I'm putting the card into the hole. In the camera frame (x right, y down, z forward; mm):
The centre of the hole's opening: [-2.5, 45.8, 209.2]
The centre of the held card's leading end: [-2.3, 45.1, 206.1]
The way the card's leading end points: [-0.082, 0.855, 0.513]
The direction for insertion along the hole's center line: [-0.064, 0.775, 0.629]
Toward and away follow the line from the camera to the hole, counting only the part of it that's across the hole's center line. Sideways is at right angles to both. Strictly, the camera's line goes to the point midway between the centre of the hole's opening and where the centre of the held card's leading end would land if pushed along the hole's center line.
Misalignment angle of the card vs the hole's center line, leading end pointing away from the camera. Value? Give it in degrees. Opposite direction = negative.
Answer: -8
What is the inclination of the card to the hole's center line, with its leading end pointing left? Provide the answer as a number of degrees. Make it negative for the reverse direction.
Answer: 1
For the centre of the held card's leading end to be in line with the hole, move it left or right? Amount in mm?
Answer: left, 0.2 mm
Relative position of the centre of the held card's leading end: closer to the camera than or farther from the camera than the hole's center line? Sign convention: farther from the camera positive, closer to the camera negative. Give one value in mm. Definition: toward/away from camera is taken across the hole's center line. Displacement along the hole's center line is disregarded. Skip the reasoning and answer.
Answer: -1.9
